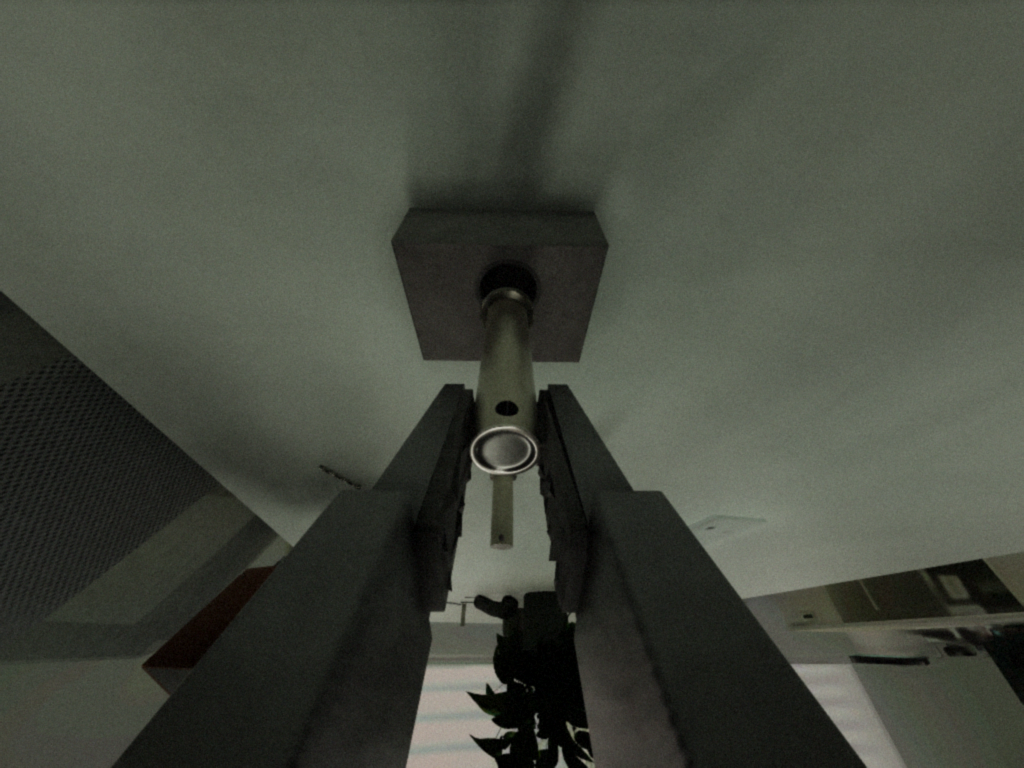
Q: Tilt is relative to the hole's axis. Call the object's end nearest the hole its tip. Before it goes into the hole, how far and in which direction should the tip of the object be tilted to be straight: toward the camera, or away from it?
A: 13° toward the camera
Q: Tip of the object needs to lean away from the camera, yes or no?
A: No
